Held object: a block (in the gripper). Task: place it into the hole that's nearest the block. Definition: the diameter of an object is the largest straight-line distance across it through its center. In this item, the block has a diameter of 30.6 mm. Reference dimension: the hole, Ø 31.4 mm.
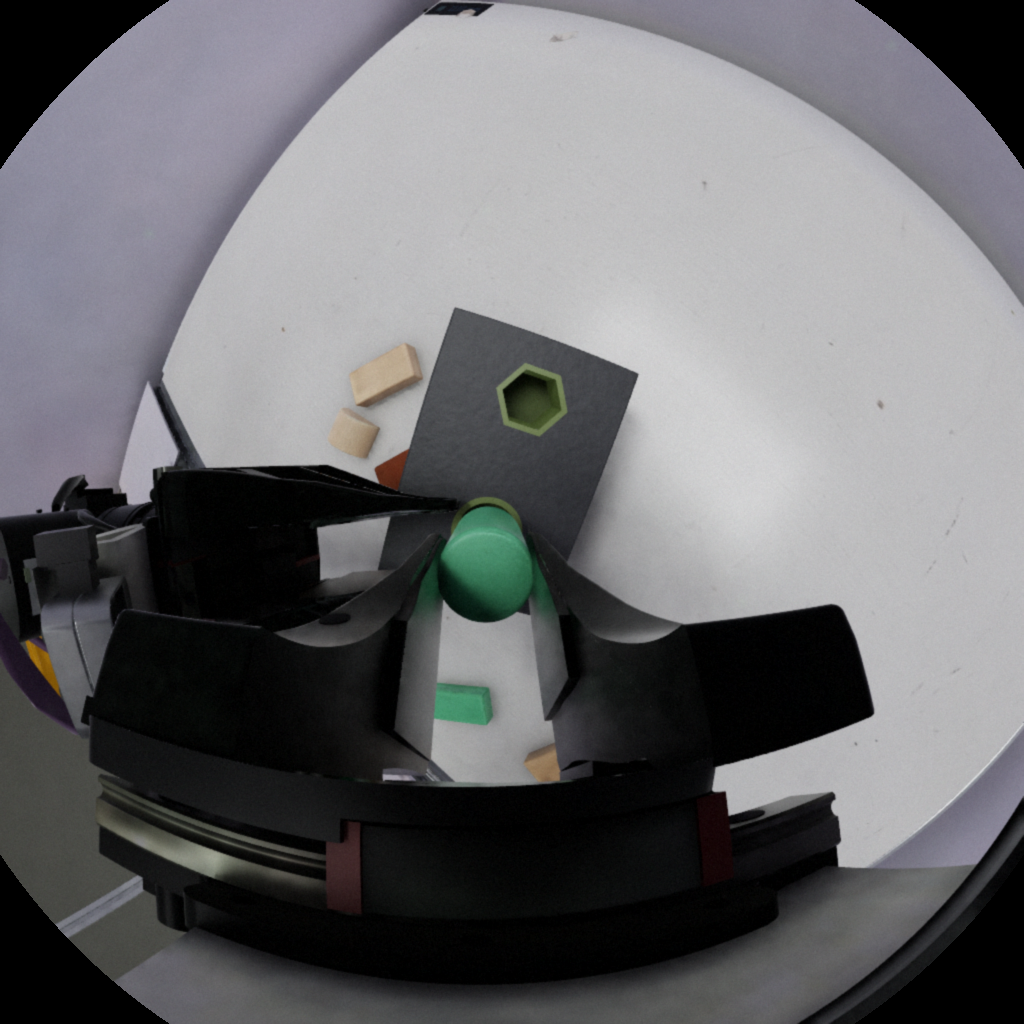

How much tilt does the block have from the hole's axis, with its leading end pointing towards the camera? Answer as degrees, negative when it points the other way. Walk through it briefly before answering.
Leading end at (487, 540)
50 mm back along its center line: (486, 567)
If it were straight, that would be at (488, 593)
The difference has a component of 24.3 px towards the camera
At about 2.7 px/mm, that's 24.3 / 2.7 = 9.0 mm
Its tail end leans asin(9.0 / 50) = 10° that way, so its leading end points away from the camera
=> -10
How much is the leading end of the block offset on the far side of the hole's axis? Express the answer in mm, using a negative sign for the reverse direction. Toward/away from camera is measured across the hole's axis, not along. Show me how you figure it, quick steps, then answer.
Leading end at (487, 540), hole at (486, 531)
Gap along the axis ≈ 33.7 mm
Pushed straight in, it lands at (487, 517)
Its miss has a component of 14.6 px towards the camera
Scale that way ≈ 1.82 px/mm
Offset = 14.6 / 1.82 = 8.0 mm
=> -8.0
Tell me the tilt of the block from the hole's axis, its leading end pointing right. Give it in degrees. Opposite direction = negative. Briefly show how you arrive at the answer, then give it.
Leading end at (487, 540)
50 mm back along its center line: (486, 567)
If it were straight, that would be at (488, 593)
The difference has a component of 1.9 px left
At about 3.02 px/mm, that's 1.9 / 3.02 = 0.6 mm
Its tail end leans asin(0.6 / 50) = 1° that way, so its leading end points right
=> 1
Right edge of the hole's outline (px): (516, 531)
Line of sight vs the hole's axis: 20°
